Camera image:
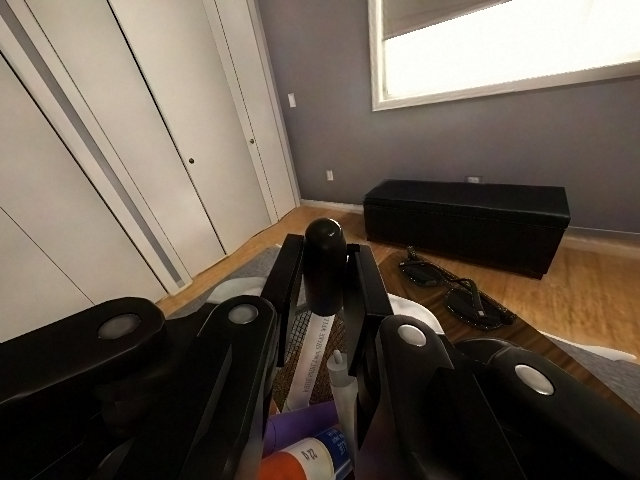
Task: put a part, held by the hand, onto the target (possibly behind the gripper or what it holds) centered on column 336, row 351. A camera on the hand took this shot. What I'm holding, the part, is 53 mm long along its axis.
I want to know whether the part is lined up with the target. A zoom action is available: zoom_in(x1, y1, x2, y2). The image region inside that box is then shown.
zoom_in(270, 240, 410, 380)
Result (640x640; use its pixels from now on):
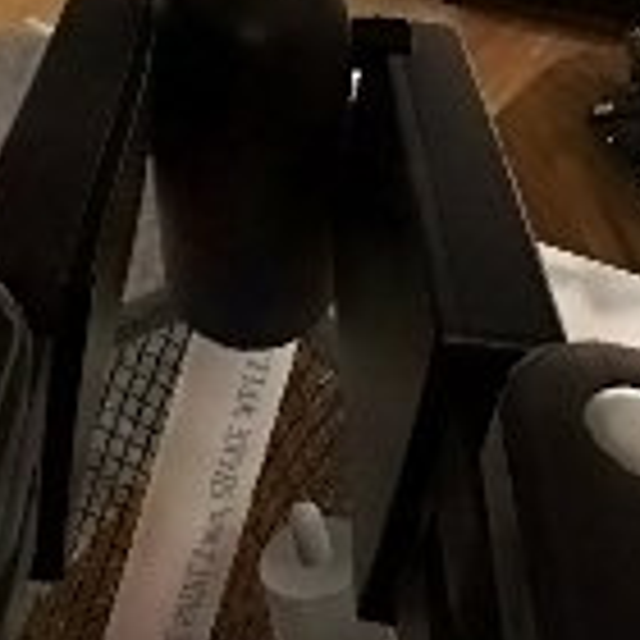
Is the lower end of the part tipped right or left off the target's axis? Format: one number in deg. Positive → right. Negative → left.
-6
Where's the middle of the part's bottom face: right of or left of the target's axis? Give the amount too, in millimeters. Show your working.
Lower end at [251, 265], target at [302, 511]
Gap along the axis ≈ 39.4 mm
Pushed straight on, it lands at [316, 494]
Its miss has a component of 17.3 px right
Scale that way ≈ 8.11 px/mm
Offset = 17.3 / 8.11 = 2.1 mm
Answer: right, 2.1 mm
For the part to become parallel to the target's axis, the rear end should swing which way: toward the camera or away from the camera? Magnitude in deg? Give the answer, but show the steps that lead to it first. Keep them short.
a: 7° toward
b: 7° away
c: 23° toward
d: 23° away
If it were straight, the part would be seen about 47° from end-on
It's seen about 24° from end-on
Its rear end leans 47 - 24 = 23° toward the camera, so its lower end points away from the camera
Answer: d
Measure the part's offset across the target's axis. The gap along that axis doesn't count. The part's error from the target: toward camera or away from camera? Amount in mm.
Away from camera, 1.6 mm.
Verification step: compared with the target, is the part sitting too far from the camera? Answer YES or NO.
YES
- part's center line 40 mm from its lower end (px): [250, 49]
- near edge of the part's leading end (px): [272, 350]
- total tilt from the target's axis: 25°
